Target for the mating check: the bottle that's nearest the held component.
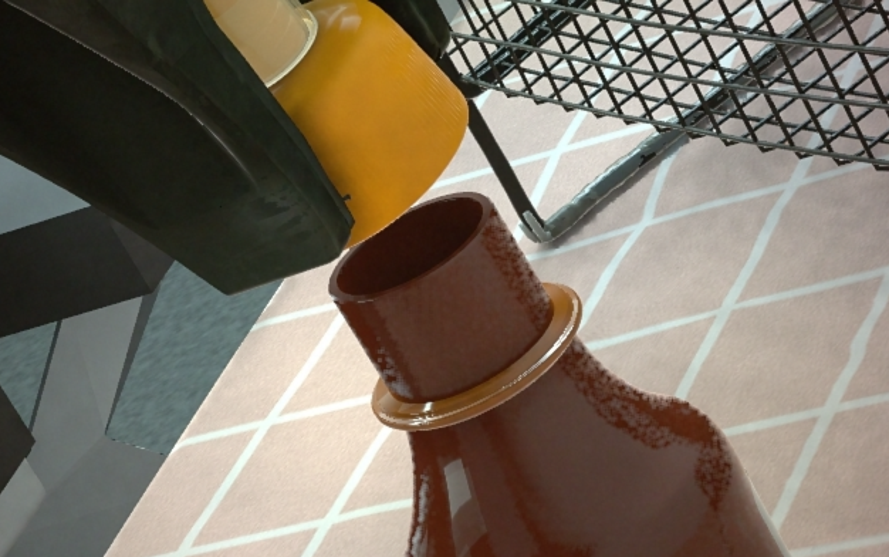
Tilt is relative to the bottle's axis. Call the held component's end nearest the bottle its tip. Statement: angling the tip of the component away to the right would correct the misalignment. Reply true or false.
false

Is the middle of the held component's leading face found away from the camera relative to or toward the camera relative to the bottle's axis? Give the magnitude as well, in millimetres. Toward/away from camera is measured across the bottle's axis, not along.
0.5 mm away

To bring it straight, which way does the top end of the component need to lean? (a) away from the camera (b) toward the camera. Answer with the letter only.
a

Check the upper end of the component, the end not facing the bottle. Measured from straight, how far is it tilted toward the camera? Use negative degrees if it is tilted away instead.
5°

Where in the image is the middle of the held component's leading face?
(369, 174)

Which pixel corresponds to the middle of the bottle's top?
(409, 245)

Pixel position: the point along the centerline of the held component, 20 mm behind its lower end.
(279, 65)

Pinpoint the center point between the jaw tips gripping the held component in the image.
(346, 159)

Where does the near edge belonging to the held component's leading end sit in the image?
(397, 220)

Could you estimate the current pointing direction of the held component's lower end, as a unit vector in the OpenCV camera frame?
[0.57, 0.68, 0.46]

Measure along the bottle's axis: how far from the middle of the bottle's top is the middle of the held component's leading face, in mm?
11.2 mm

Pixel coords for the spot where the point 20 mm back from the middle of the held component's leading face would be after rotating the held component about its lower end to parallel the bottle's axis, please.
(296, 48)

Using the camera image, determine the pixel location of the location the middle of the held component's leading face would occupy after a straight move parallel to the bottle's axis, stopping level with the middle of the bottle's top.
(409, 244)

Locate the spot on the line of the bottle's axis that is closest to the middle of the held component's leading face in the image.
(369, 176)
